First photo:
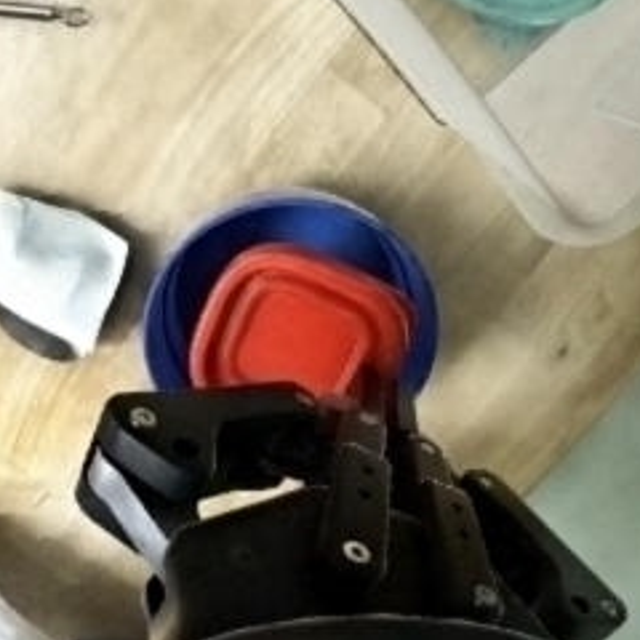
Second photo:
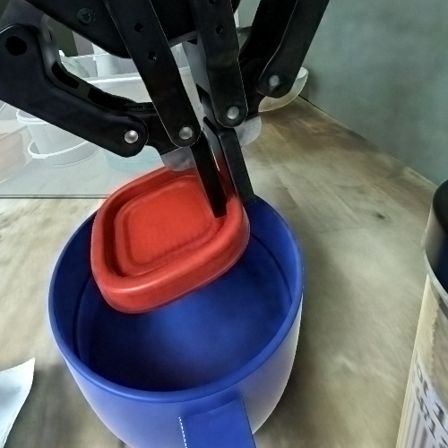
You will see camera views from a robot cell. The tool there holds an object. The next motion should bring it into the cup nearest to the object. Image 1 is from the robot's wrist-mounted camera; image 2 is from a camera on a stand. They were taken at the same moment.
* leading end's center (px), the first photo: [303, 346]
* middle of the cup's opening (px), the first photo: [292, 347]
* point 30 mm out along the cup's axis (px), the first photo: [299, 390]
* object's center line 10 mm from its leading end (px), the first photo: [299, 357]
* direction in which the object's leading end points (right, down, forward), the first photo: [0.06, -0.18, 0.98]
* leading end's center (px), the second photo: [170, 222]
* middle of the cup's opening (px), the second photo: [172, 243]
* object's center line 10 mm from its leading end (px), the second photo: [163, 206]
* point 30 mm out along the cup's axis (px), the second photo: [163, 187]
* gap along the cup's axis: 7.6 mm
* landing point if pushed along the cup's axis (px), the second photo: [172, 235]
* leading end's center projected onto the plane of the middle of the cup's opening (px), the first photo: [301, 336]

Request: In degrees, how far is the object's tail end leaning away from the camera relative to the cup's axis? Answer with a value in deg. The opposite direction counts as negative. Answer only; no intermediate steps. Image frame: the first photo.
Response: -6

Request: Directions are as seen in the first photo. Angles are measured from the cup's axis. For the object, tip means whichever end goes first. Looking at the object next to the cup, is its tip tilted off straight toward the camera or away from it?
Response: Its tip is tilted off away from the camera.

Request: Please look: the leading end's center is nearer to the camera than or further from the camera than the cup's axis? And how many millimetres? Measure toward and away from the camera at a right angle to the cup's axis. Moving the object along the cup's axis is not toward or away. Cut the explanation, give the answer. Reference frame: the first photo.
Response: 3.7 mm nearer

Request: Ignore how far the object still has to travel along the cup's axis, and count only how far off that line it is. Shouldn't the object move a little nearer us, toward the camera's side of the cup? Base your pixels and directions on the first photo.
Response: No

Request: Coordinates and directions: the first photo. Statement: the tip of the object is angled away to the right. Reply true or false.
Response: true

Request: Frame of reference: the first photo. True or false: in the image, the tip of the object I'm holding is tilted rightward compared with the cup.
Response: True
